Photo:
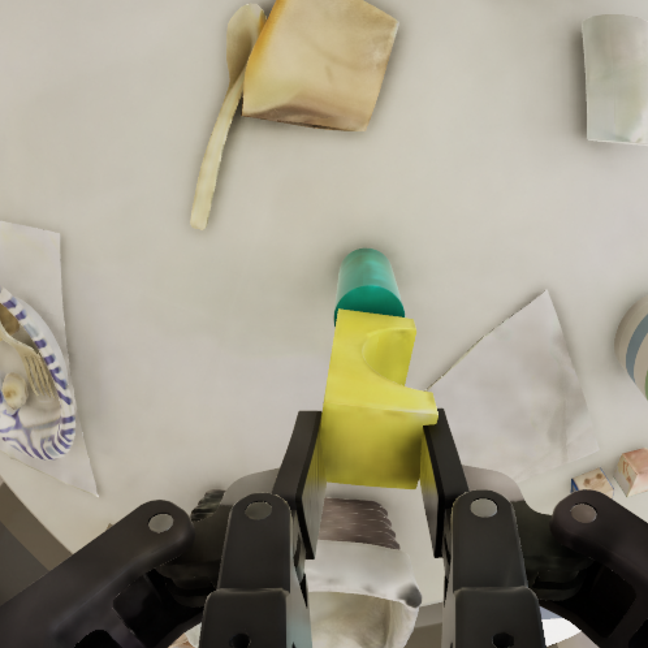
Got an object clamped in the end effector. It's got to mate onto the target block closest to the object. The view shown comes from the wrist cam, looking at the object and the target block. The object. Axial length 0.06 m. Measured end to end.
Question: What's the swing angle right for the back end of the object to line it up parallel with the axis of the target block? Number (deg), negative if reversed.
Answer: +1

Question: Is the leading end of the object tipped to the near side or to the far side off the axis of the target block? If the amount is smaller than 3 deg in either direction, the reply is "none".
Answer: none

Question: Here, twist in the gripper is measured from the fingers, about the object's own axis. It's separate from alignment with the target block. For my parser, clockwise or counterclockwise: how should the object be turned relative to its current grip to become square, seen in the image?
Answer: counterclockwise

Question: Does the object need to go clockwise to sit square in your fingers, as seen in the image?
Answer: No

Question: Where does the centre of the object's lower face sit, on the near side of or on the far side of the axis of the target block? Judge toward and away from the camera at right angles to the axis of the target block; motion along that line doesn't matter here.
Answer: far side

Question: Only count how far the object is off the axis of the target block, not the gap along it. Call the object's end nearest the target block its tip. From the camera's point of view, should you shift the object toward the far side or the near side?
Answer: The near side
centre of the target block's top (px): [369, 320]
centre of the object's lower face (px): [370, 347]
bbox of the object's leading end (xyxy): [330, 308, 414, 381]
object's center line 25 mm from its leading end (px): [371, 381]
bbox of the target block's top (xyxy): [333, 285, 405, 351]
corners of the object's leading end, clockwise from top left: [338, 308], [414, 318], [400, 381], [330, 373]
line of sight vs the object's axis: 28 deg
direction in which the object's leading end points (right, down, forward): [-0.04, -0.38, 0.92]
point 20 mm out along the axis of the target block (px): [371, 343]
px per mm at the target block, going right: 2.6
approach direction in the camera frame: [-0.06, -0.38, 0.92]
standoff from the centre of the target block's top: 0.0030 m
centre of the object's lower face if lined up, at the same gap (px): [369, 323]
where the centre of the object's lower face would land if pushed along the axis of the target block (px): [370, 343]
